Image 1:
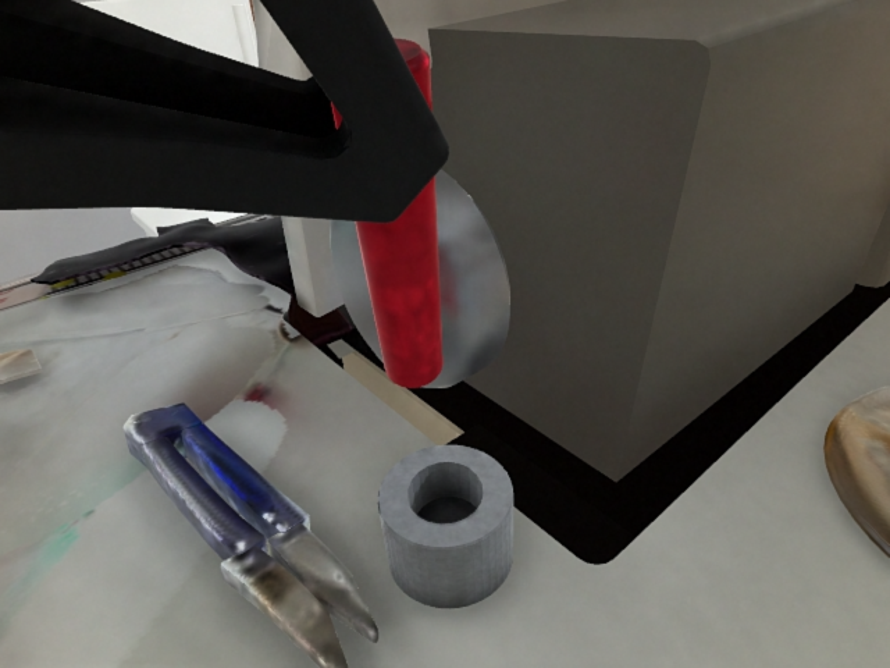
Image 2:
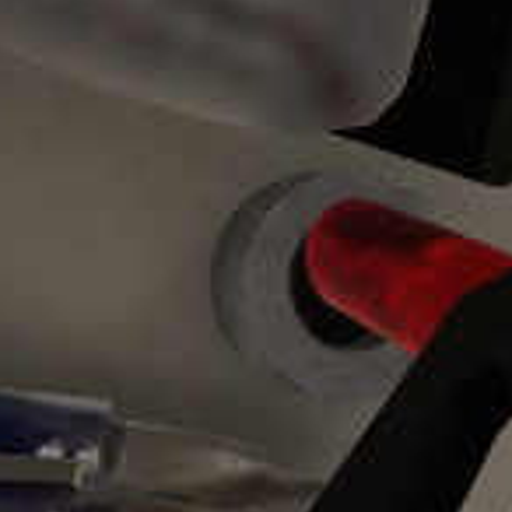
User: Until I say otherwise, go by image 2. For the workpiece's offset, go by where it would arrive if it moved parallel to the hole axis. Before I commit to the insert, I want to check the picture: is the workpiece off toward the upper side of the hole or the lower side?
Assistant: It's off toward the upper side in the picture.

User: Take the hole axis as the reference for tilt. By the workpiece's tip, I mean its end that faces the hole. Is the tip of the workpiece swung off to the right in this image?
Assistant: No.

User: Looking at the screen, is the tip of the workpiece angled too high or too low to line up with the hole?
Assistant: Too high

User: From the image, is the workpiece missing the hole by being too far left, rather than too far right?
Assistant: Yes
